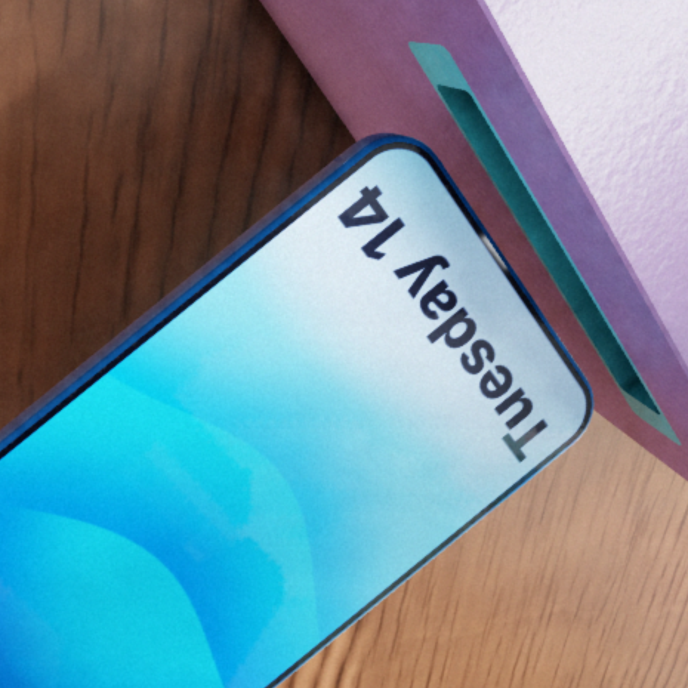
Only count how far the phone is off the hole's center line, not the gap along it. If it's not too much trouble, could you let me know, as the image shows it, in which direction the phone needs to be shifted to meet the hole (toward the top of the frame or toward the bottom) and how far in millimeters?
Toward the bottom of the frame, 3.9 mm

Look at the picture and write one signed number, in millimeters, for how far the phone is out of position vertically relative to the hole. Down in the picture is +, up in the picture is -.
-3.9 mm

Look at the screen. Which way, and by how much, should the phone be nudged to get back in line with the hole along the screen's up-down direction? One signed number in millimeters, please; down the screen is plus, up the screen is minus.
+3.9 mm

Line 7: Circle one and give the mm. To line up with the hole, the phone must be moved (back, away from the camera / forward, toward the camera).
Forward, toward the camera, 4.1 mm

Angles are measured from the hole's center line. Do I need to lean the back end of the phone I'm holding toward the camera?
No.
